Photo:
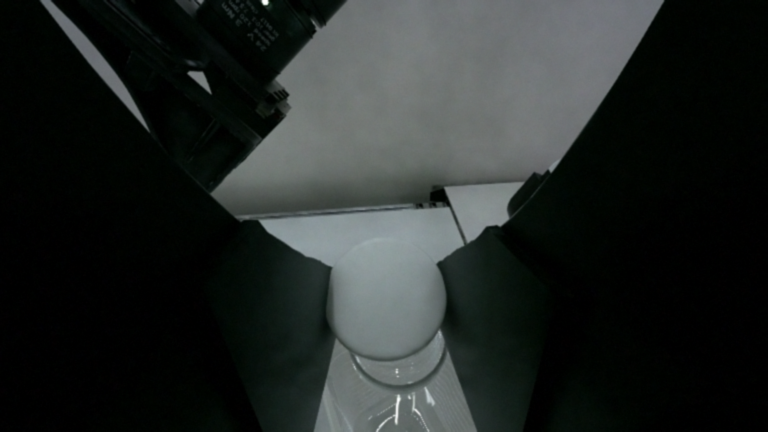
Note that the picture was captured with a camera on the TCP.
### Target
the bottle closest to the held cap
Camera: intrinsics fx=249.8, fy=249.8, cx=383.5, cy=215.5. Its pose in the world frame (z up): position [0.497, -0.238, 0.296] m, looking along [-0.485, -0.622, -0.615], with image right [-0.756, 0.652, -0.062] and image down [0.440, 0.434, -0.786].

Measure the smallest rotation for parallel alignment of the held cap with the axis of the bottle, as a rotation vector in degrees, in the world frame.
[15, -10, 0]
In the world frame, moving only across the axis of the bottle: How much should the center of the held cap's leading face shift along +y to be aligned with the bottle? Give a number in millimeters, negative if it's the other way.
2.2
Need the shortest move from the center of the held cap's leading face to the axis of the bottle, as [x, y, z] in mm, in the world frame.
[-2.7, 2.2, 0.0]
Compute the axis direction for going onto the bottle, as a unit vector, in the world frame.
[0.00, 0.00, -1.00]
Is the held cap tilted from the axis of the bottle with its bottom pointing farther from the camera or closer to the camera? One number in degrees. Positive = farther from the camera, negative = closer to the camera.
18
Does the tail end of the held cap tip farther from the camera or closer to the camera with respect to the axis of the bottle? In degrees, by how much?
Closer, 18°
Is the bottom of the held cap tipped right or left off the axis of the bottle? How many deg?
Left, 1°
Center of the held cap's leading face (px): (385, 300)
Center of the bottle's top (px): (396, 316)
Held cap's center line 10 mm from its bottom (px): (384, 292)
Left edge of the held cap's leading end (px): (330, 304)
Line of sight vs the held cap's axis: 15°
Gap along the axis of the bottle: 10.7 mm
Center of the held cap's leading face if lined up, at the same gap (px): (395, 300)
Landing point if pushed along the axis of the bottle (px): (387, 317)
